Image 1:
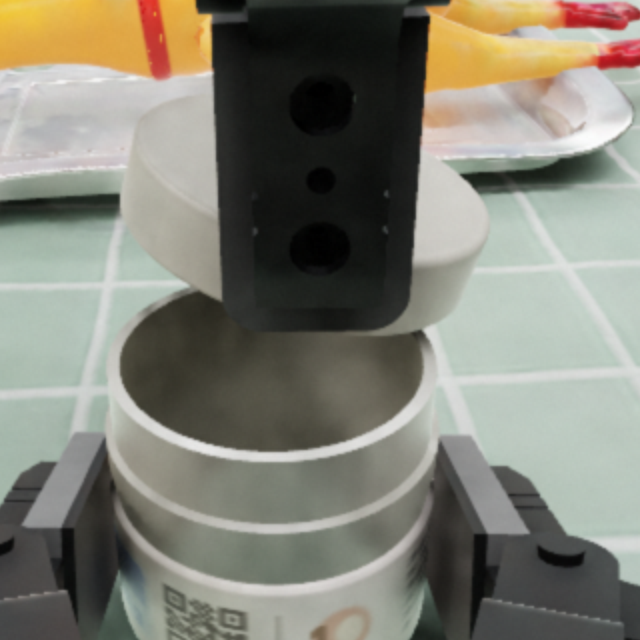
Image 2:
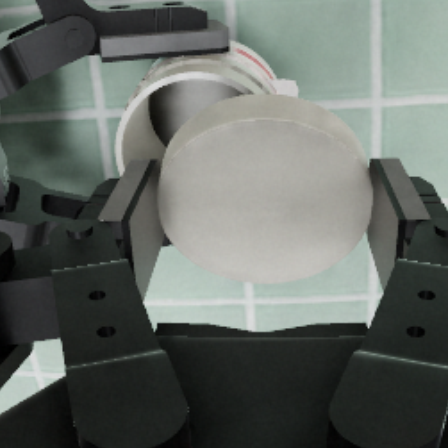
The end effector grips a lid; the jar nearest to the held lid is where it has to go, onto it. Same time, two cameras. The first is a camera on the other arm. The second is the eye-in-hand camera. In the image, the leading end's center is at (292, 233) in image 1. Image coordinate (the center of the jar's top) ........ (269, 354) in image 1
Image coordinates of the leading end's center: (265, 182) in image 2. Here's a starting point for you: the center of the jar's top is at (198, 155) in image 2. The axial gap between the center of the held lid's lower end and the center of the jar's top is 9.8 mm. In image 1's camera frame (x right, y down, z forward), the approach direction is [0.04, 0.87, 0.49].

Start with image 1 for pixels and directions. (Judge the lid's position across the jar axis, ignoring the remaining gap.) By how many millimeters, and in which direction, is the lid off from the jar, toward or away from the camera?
18 mm away from the camera
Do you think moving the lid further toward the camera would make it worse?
No
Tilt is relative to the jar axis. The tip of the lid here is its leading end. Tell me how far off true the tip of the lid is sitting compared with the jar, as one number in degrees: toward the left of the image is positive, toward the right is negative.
15°
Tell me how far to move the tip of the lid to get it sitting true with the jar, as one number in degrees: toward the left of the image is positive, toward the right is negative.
-15°
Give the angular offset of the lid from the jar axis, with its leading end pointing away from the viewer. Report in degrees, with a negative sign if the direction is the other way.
0
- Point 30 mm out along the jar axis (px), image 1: (267, 154)
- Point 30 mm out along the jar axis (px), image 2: (185, 202)
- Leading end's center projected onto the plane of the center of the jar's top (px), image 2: (265, 167)
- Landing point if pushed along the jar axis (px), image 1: (292, 289)
